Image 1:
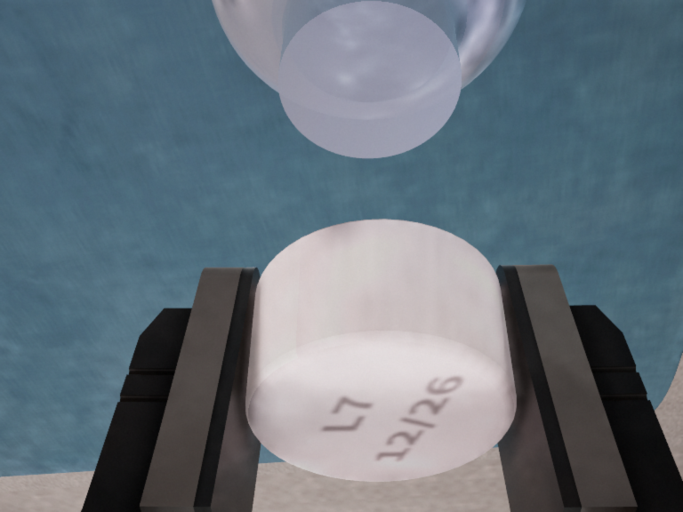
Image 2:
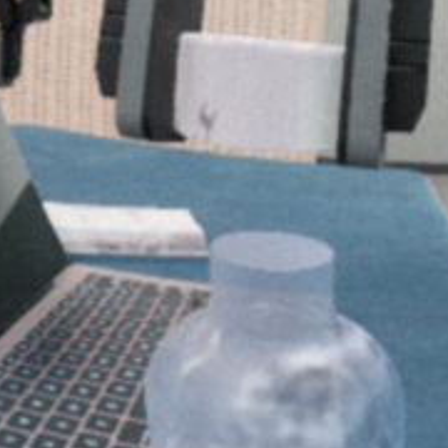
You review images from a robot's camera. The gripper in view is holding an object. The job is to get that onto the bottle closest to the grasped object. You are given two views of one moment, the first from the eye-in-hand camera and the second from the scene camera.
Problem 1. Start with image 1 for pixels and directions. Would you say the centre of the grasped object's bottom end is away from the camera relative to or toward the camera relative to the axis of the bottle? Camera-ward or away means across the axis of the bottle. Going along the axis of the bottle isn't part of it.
away
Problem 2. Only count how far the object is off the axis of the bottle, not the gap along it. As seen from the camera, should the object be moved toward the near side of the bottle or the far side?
near
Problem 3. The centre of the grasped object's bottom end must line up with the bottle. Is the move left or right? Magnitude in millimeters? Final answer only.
0 mm
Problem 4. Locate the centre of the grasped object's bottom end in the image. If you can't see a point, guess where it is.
(377, 305)
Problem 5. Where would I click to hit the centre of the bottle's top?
(369, 87)
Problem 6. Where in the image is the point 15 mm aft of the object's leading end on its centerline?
(380, 403)
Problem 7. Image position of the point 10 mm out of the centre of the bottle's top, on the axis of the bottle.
(370, 129)
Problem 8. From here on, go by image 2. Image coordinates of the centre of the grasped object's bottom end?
(261, 134)
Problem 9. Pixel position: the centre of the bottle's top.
(272, 249)
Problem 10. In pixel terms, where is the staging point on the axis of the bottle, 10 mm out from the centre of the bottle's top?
(273, 205)
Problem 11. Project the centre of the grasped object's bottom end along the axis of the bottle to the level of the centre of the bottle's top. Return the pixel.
(257, 273)
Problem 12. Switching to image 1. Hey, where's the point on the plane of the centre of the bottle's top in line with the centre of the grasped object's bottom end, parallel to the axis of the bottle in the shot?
(374, 171)
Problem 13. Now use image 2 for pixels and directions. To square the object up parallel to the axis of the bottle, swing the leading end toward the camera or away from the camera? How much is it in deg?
toward, 1 deg
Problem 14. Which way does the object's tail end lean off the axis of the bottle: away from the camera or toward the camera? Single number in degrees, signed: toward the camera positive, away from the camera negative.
1
